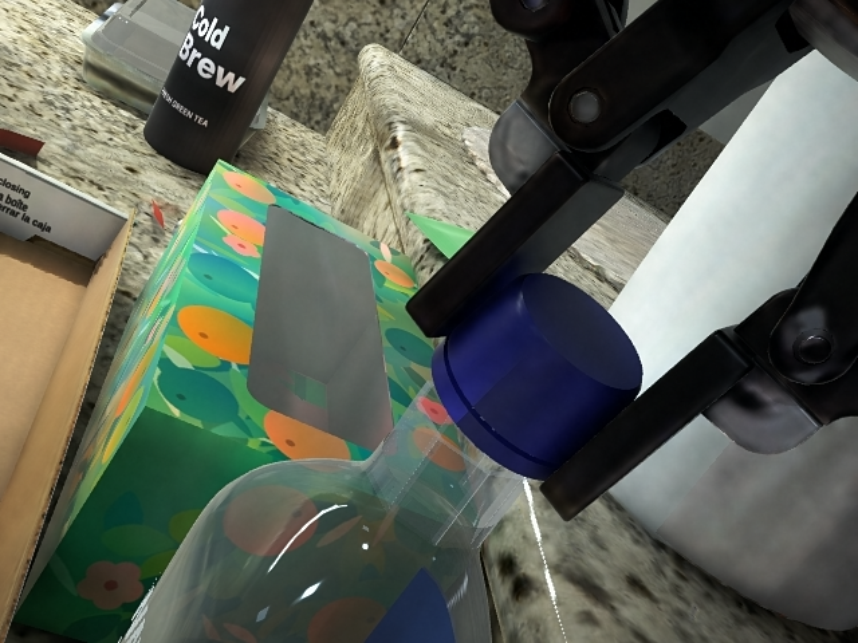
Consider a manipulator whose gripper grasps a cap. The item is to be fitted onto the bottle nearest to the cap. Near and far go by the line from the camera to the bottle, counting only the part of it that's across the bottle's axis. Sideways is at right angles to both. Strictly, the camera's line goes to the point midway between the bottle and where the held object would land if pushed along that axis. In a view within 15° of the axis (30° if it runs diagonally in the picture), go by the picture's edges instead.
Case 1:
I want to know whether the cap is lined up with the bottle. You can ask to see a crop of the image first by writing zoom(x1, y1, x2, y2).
zoom(350, 250, 650, 550)
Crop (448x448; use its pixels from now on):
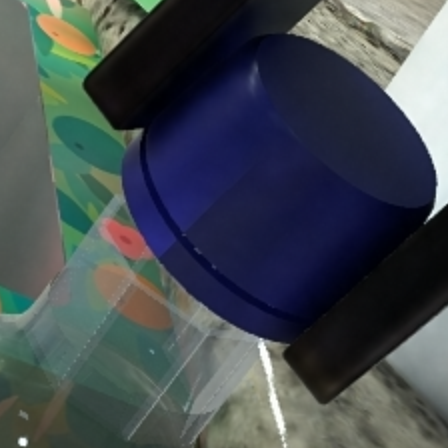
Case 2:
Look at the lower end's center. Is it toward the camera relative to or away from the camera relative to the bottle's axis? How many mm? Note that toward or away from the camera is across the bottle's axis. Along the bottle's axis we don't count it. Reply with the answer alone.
away, 1.8 mm
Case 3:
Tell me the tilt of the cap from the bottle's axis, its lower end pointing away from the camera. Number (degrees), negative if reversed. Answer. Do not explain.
9.1
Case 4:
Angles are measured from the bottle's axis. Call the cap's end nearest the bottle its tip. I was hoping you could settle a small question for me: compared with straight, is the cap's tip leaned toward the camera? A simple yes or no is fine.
No
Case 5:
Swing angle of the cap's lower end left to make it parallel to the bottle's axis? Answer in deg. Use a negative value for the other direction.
-7.3
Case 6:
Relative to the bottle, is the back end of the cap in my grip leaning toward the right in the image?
Yes
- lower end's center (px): (228, 235)
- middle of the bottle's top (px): (190, 266)
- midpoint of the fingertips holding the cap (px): (230, 227)
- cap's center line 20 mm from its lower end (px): (338, 125)
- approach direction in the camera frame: [-0.51, 0.78, 0.36]
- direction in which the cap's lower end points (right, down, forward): [-0.56, 0.65, 0.51]
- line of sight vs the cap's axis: 58.4°
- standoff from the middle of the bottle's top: 5.3 mm
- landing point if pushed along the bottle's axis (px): (204, 268)
